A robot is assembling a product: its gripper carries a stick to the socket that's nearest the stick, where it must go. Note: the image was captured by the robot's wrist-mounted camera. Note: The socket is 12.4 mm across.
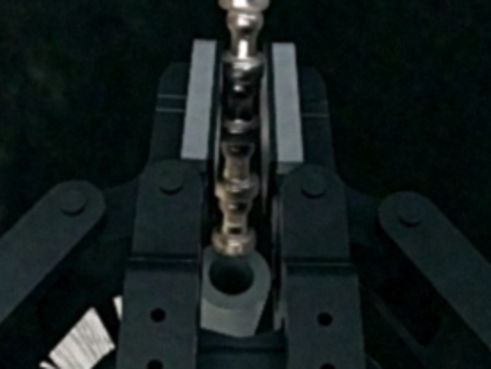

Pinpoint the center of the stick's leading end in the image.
(233,246)

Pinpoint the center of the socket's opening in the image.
(231,275)

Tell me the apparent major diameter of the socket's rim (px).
46 px

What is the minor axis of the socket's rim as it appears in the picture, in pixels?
39 px

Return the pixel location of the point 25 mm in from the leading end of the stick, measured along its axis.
(237,163)

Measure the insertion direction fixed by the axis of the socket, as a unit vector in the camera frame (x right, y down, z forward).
[-0.17, 0.70, 0.70]

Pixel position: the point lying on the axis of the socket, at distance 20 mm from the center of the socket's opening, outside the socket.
(241,234)

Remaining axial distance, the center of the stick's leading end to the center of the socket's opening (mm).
6 mm

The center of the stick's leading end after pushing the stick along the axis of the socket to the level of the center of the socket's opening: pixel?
(231,258)

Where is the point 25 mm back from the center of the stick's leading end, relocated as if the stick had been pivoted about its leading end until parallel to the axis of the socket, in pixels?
(247,190)

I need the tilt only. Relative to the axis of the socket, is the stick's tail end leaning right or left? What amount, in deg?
Left, 10°

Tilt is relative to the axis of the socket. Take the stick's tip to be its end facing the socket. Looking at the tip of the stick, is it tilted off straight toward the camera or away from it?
Toward

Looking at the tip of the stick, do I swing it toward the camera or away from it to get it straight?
Away

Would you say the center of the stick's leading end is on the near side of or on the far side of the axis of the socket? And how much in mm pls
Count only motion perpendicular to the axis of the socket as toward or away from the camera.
Far side, 5 mm
